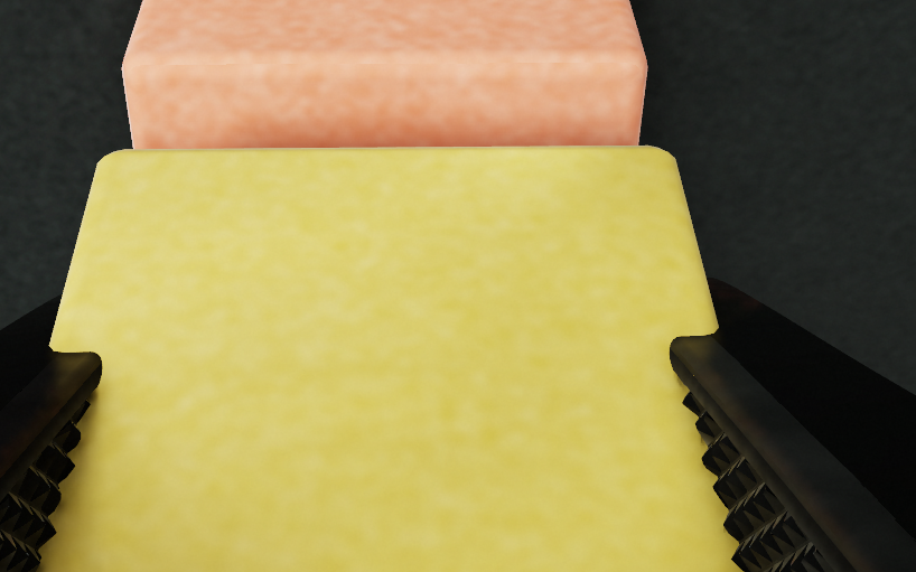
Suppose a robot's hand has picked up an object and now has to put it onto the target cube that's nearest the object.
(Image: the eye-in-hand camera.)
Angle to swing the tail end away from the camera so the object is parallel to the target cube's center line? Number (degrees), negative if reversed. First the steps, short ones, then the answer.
Leading end at (388, 335)
10 mm back along its center line: (387, 456)
If it were straight, that would be at (385, 447)
The difference has a component of 8.8 px farther from the camera
At about 11.15 px/mm, that's 8.8 / 11.15 = 0.8 mm
Its tail end leans asin(0.8 / 10) = 5° that way, so its leading end points closer to the camera
Answer: -5

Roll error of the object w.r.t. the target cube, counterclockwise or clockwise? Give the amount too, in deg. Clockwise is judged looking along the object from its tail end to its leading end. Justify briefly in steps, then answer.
Across its leading end, its midline runs from (134, 336) to (644, 334)
Matched to the target cube, that would run from (134, 335) to (643, 335)
So it's rolled about 0°
Answer: 0°

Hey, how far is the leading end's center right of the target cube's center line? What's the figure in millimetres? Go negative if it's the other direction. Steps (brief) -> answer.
Leading end at (388, 335), target cube at (384, 268)
Gap along the axis ≈ 6.6 mm
Pushed straight on, it lands at (389, 271)
Its miss has a component of 5.9 px right
Scale that way ≈ 13.93 px/mm
Offset = 5.9 / 13.93 = 0.4 mm
Answer: 0.4

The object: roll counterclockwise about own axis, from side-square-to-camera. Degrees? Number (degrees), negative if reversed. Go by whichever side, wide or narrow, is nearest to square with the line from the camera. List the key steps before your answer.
Across its leading end, its midline runs from (134, 336) to (644, 334)
Square to the camera, that would run from (134, 333) to (643, 336)
So it's rolled about 1° counterclockwise
Answer: 1

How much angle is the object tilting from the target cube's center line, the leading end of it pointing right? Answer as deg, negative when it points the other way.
-1

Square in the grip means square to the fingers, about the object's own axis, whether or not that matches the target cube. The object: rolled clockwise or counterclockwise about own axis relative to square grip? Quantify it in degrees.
clockwise, 1°

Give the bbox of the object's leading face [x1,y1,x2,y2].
[96, 135, 676, 489]

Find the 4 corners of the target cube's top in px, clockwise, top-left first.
(115, 61), (652, 63), (605, 439), (169, 433)

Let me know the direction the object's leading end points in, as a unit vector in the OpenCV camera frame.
[0.02, -0.63, 0.78]

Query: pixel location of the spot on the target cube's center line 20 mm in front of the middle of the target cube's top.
(377, 487)

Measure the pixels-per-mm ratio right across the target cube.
13.9

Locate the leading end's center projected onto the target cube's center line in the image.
(381, 332)

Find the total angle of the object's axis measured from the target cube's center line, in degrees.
5°
